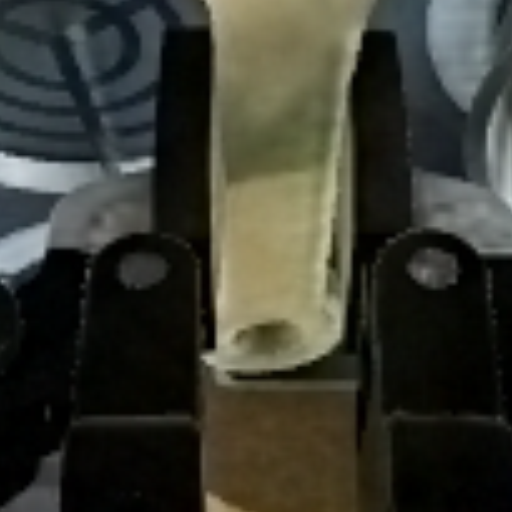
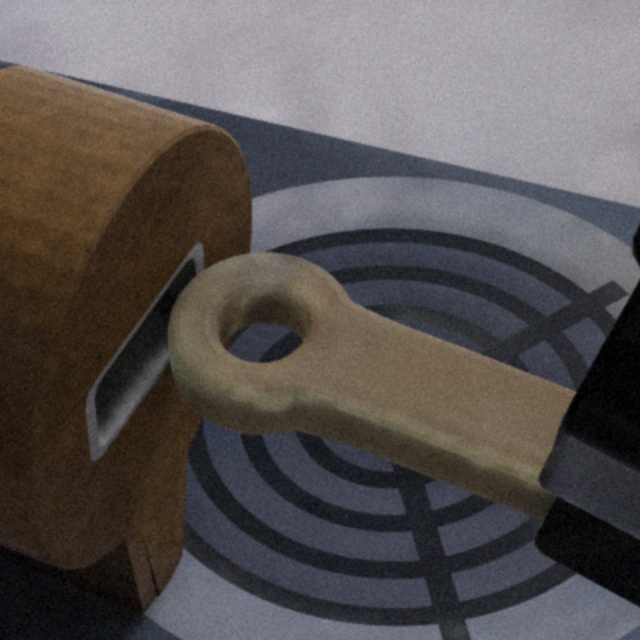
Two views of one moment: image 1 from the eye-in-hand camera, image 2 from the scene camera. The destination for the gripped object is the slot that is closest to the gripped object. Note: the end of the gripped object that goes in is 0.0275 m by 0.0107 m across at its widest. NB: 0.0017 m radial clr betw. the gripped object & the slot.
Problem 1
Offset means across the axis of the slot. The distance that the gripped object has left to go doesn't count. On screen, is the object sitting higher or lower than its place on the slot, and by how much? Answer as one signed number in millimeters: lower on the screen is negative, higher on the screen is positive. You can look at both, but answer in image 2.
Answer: +7.4 mm
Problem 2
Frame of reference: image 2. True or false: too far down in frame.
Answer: False
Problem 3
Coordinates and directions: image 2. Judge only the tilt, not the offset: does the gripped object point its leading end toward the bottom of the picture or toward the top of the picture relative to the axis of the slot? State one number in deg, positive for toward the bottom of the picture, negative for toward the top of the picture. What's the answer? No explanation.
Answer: -2.5
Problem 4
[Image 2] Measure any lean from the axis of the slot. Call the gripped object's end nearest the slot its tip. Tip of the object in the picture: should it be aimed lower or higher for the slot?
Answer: lower
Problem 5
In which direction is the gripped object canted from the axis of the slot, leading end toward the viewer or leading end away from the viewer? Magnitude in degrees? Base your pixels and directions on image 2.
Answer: Toward, 2.7°
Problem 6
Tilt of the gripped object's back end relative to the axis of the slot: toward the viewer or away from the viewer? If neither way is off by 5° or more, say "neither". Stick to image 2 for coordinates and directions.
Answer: neither
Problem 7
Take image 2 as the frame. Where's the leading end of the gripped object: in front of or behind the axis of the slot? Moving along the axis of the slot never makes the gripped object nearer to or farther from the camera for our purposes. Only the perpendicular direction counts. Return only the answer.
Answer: Behind
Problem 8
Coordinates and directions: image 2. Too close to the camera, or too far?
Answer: Too far.
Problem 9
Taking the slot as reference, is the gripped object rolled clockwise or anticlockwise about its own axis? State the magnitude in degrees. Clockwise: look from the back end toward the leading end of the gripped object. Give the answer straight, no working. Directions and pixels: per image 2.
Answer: Anticlockwise, 7.1°
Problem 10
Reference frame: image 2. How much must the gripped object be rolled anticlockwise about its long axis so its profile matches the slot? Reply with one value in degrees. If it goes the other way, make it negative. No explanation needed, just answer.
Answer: -7.1
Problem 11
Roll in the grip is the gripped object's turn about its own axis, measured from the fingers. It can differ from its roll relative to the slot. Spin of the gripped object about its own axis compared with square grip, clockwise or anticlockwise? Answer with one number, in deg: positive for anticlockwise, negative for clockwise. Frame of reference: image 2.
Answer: 7.2
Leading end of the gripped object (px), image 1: (263, 350)
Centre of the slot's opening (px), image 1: (310, 347)
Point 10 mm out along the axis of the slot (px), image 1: (313, 325)
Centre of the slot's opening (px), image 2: (147, 351)
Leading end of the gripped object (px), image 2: (179, 309)
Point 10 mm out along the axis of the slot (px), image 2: (208, 372)
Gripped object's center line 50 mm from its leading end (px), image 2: (490, 435)
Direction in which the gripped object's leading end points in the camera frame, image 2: [-0.86, -0.37, 0.34]
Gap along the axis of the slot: 0.8 mm
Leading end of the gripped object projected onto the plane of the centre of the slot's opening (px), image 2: (175, 308)
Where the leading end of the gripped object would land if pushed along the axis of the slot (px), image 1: (263, 351)
